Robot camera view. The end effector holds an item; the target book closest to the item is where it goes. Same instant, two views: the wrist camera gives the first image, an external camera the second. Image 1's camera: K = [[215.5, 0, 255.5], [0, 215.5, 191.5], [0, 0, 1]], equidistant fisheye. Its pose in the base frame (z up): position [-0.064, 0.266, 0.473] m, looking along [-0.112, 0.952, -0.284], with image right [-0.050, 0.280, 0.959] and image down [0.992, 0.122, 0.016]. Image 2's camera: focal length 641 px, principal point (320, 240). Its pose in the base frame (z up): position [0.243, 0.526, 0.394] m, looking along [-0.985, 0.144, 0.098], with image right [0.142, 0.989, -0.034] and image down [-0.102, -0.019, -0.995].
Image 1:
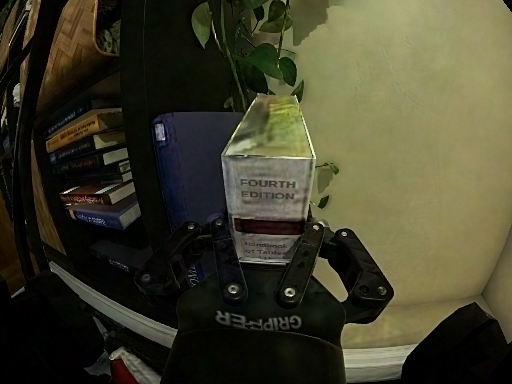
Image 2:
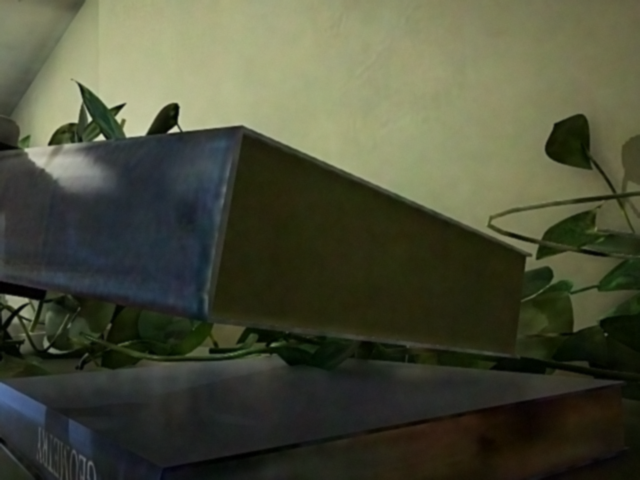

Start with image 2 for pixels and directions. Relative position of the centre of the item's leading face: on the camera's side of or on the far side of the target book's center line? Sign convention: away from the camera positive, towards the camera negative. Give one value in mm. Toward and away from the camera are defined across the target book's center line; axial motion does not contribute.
-0.7

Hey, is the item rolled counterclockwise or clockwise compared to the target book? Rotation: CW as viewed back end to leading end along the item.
Counterclockwise

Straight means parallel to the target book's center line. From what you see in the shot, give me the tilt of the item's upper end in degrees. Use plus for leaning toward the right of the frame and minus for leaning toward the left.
11°

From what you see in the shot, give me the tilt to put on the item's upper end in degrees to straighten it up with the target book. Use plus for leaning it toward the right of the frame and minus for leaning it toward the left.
-11°

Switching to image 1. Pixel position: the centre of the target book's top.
(232, 206)

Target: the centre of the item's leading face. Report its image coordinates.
(251, 206)

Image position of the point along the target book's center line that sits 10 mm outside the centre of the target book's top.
(239, 206)

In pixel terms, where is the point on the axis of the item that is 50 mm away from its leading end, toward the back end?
(292, 208)

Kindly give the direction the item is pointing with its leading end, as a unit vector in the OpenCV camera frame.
[-0.99, -0.05, 0.10]

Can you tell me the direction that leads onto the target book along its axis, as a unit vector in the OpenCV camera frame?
[-0.96, -0.02, 0.28]

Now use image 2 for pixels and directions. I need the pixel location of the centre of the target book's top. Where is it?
(266, 380)

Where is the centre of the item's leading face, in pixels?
(208, 309)

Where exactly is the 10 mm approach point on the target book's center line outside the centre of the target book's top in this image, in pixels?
(266, 360)

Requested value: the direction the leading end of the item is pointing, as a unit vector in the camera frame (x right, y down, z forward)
[-0.15, 0.98, -0.11]

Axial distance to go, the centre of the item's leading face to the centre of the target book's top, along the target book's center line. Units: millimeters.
35.6 mm

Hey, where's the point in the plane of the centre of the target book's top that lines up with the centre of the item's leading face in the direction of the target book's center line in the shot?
(209, 383)

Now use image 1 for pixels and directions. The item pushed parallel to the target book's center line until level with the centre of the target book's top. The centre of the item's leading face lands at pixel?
(224, 205)

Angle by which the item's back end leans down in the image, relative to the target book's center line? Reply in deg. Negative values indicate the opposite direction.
1

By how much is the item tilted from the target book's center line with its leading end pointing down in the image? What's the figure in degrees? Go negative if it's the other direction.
-1
